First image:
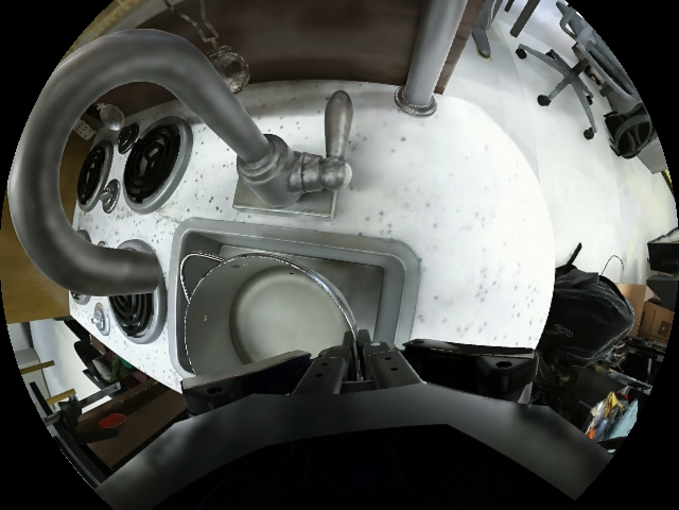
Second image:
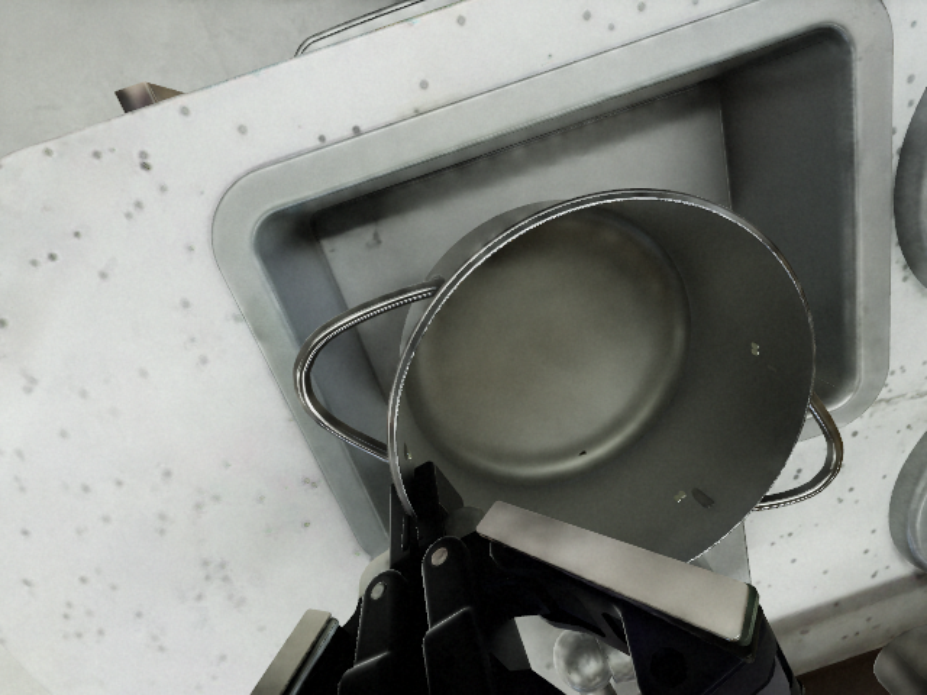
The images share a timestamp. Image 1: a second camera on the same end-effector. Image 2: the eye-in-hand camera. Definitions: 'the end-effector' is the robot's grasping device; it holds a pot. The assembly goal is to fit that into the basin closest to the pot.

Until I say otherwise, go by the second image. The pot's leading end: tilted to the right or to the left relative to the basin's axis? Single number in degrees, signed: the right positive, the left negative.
-3
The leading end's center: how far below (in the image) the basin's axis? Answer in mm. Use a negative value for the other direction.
9.0
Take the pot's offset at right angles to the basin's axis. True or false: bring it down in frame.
False
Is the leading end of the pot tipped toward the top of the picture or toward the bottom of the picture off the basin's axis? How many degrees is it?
down, 1°
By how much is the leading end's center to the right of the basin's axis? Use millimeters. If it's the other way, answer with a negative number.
-20.8
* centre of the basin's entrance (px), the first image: (267, 327)
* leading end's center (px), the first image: (289, 331)
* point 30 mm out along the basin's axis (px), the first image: (253, 337)
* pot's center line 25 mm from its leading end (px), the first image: (278, 340)
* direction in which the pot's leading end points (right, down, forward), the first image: [0.13, 0.04, 0.99]
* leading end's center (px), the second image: (546, 351)
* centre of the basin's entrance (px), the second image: (594, 323)
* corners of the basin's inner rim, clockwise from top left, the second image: (241, 223), (855, 15), (860, 400), (398, 555)
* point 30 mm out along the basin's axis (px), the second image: (624, 350)
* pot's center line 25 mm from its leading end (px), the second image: (568, 375)
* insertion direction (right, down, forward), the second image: [-0.12, -0.35, 0.93]
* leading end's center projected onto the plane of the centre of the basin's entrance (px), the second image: (543, 346)
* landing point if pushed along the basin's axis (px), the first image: (290, 330)
